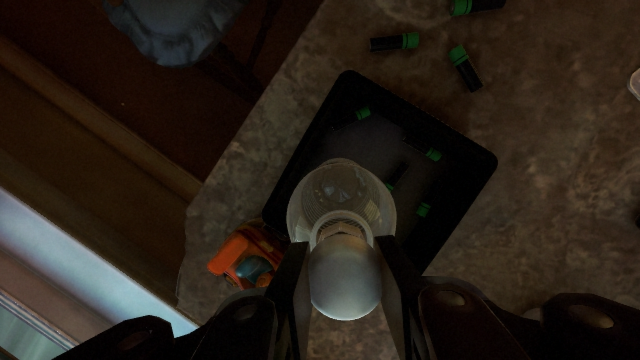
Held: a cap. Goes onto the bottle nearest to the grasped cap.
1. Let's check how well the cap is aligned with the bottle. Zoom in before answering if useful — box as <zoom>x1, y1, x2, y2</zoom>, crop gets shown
<zoom>250, 210, 400, 360</zoom>
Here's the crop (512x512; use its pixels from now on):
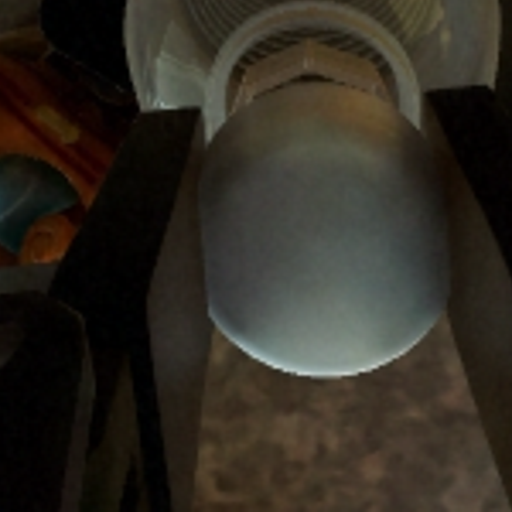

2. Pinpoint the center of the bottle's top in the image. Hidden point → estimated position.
[313, 149]

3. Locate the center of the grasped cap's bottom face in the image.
[318, 203]

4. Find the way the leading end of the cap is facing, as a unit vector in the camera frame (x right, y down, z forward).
[0.05, -0.11, 0.99]

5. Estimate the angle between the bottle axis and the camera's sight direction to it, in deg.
23.6

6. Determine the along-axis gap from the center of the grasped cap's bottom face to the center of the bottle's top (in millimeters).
7

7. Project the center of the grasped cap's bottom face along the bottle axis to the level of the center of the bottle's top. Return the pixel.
[316, 174]

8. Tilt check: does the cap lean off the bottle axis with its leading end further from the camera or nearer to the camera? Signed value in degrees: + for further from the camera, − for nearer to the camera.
0.8

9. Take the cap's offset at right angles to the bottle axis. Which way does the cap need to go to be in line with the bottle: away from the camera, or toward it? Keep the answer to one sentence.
It needs to go toward the camera.

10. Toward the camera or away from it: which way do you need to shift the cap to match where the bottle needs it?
Toward
